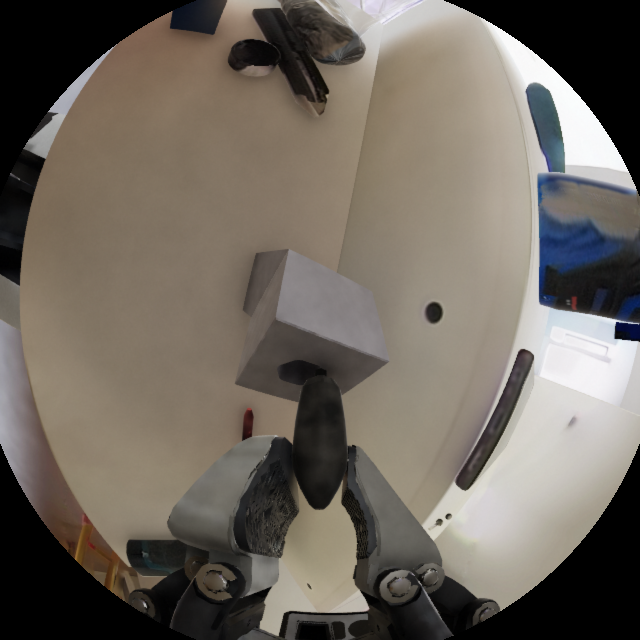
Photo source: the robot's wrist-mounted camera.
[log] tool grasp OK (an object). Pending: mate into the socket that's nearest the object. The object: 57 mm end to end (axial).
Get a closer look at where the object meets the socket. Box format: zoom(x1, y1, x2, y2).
zoom(190, 310, 410, 530)
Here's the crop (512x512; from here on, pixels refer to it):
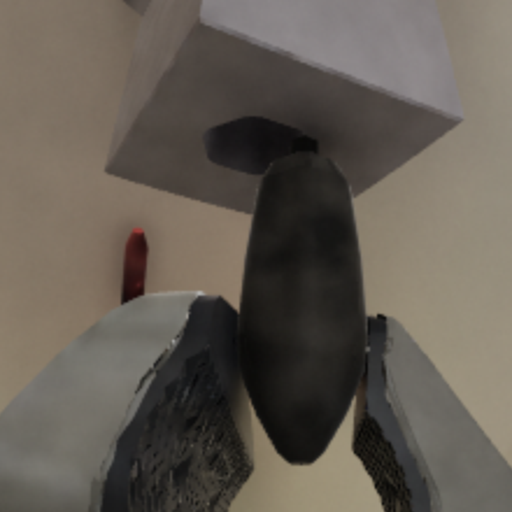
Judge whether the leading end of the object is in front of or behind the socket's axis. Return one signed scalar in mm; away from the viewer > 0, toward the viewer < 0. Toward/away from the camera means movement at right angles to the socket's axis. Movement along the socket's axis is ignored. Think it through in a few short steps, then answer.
Leading end at (304, 145), socket at (255, 148)
Gap along the axis ≈ 0.9 mm
Pushed straight in, it lands at (304, 141)
Its miss has a component of 7.7 px toward the viewer
Scale that way ≈ 2.79 px/mm
Offset = 7.7 / 2.79 = 2.8 mm
Answer: -2.8
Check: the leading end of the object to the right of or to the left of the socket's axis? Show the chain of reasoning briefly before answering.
Leading end at (304, 145), socket at (255, 148)
Gap along the axis ≈ 0.9 mm
Pushed straight in, it lands at (304, 141)
Its miss has a component of 48.7 px to the right
Scale that way ≈ 5.3 px/mm
Offset = 48.7 / 5.3 = 9.2 mm
Answer: Right
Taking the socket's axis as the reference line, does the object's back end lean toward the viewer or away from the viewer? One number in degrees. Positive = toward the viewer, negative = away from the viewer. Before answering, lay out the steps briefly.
If it were straight, the object would be seen about 58° from end-on
It's seen about 48° from end-on
Its back end leans 58 - 48 = 10° toward the viewer, so its leading end points away from the viewer
Answer: 10
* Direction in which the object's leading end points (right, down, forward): [0.01, -0.57, 0.82]
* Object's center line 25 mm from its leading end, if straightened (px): (306, 273)
